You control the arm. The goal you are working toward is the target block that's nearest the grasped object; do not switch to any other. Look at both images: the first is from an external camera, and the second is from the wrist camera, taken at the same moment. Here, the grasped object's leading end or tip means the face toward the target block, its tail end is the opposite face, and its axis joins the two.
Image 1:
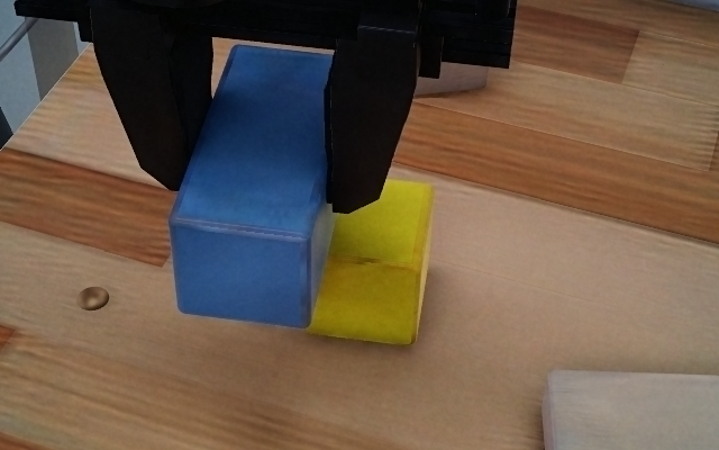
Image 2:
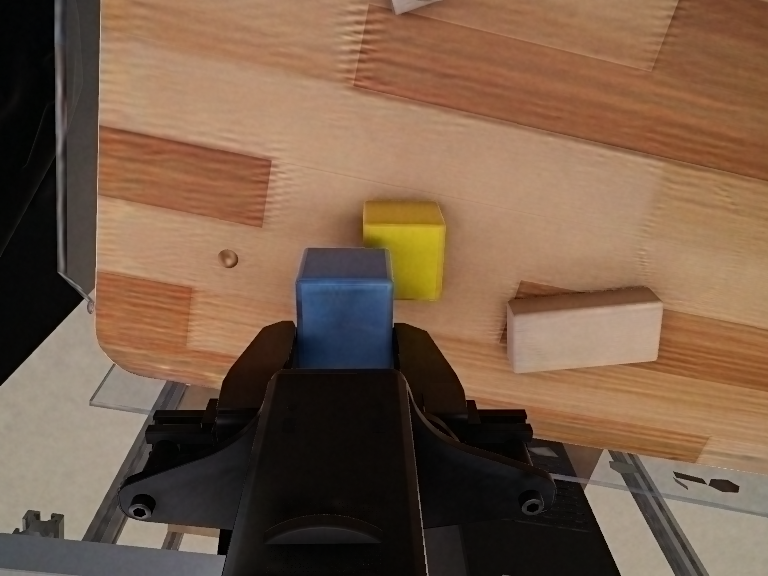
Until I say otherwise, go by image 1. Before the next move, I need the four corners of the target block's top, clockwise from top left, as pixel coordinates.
[321, 168], [434, 181], [420, 268], [298, 254]

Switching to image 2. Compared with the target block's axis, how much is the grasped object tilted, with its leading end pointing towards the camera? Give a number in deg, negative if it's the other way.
0

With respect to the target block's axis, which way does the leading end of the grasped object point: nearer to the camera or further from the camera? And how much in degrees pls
0°

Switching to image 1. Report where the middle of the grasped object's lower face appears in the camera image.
[270, 226]

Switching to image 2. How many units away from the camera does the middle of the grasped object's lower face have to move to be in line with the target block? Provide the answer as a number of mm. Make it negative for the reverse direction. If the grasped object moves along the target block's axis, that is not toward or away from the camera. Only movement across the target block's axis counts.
-18.1

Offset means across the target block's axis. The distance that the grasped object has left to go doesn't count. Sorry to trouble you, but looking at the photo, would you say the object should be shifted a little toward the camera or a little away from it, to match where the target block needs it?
toward

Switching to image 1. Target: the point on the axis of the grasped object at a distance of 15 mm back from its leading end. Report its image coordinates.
[269, 178]

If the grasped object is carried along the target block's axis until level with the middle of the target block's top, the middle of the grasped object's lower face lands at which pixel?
[272, 262]

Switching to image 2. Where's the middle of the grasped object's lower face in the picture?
[347, 325]

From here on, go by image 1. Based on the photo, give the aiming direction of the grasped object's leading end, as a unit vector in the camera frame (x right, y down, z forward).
[-0.02, 0.71, 0.70]

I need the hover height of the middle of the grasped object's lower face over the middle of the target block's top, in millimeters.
12.1 mm

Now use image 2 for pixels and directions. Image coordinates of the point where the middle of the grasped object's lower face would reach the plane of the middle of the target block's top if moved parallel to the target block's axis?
[348, 310]

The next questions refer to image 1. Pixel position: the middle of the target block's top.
[368, 216]

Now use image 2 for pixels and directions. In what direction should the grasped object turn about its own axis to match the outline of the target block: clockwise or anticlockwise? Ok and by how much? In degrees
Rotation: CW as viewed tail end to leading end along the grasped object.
0°

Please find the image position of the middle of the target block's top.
[403, 264]

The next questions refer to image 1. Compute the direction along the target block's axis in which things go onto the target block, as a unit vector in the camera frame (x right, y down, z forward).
[-0.01, 0.71, 0.71]

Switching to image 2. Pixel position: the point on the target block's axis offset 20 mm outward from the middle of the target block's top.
[406, 287]

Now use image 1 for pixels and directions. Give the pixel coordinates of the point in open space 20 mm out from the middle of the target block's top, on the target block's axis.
[370, 155]

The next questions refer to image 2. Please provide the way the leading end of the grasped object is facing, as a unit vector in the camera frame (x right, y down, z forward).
[-0.03, -0.42, 0.91]

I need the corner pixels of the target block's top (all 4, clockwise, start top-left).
[363, 223], [446, 224], [440, 302], [362, 301]
